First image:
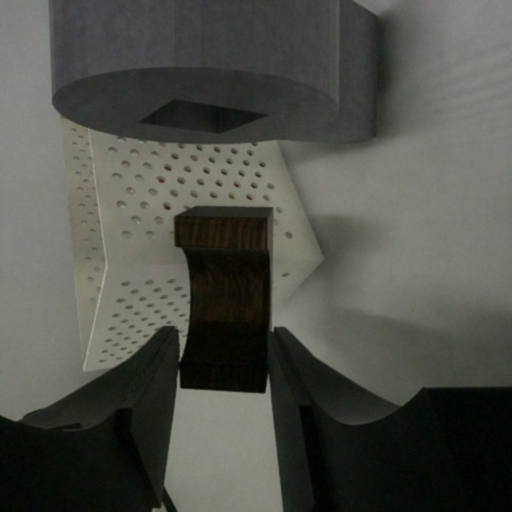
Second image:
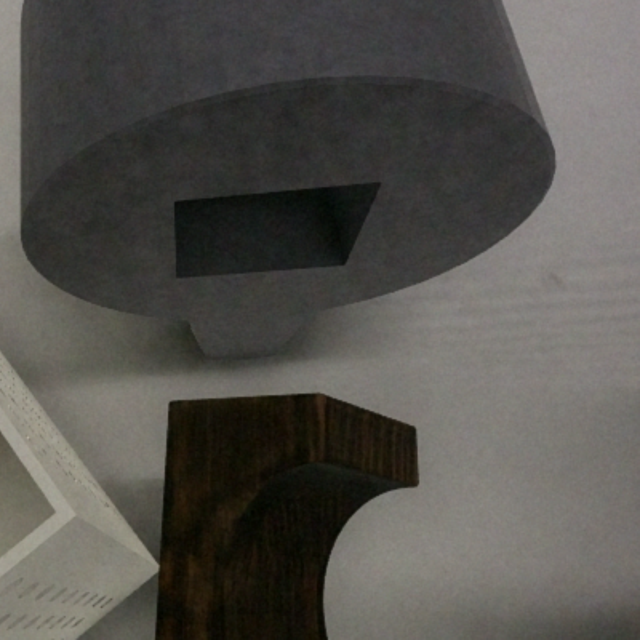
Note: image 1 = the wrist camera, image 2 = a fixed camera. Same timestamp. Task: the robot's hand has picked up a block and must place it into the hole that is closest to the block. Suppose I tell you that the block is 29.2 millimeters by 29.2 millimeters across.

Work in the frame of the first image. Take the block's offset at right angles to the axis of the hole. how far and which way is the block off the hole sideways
8.3 mm right
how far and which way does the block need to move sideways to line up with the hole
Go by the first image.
8.3 mm left
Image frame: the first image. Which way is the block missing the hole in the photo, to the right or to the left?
It's missing it to the right.
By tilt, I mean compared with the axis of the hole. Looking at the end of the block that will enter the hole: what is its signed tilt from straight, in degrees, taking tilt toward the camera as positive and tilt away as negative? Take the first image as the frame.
9°
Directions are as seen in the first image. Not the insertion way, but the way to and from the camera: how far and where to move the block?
3.6 mm closer to the camera
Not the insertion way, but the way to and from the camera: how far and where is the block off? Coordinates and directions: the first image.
3.6 mm too far from the camera
